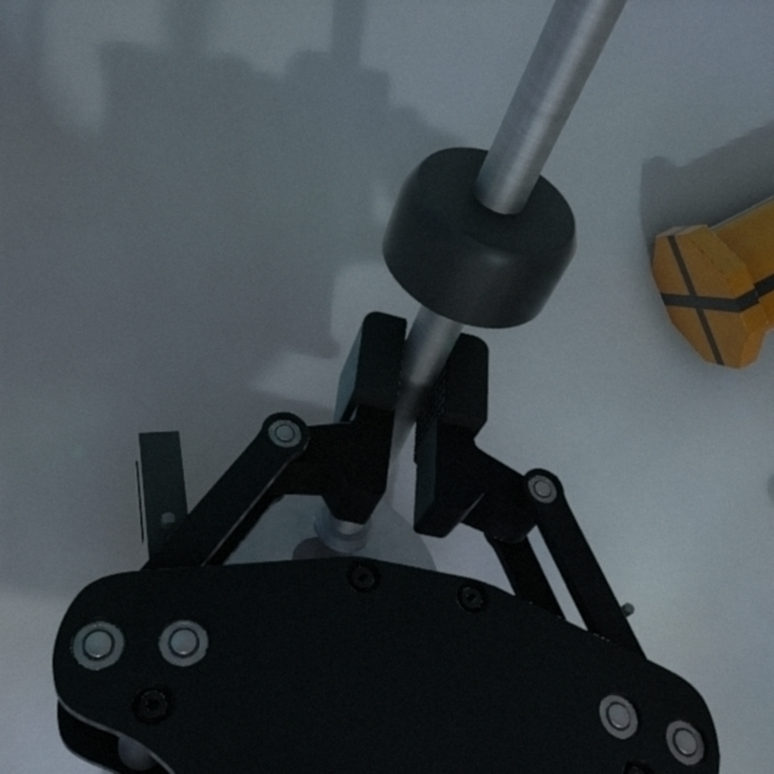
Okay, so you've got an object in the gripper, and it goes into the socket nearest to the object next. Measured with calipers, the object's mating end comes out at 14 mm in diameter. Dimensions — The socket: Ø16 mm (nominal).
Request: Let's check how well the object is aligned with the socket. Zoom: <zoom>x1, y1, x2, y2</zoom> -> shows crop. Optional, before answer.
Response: <zoom>270, 480, 410, 620</zoom>
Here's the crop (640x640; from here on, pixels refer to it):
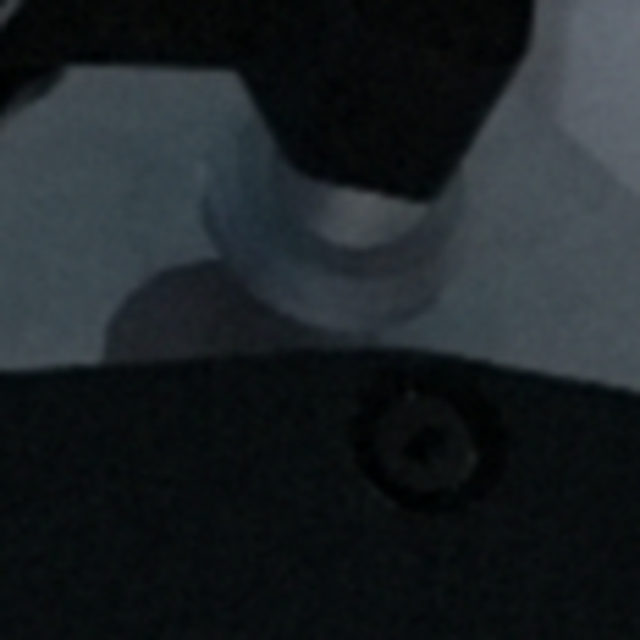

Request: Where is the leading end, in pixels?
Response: [331, 218]

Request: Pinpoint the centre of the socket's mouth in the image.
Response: [254, 381]

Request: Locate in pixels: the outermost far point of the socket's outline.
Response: [300, 274]

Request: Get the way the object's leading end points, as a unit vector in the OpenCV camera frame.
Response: [-0.28, 0.64, 0.71]

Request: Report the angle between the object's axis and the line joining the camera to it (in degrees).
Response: 35

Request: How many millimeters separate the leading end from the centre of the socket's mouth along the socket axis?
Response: 12 mm

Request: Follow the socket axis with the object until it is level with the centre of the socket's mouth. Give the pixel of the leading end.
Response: [264, 372]

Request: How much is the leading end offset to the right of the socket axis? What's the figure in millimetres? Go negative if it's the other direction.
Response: 0

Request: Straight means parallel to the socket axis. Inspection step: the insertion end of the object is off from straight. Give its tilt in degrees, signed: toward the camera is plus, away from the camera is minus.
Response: -9°

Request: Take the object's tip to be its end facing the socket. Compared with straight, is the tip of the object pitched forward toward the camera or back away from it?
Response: The tip is pitched back away from the camera.

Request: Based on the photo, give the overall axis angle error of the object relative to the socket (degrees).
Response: 10
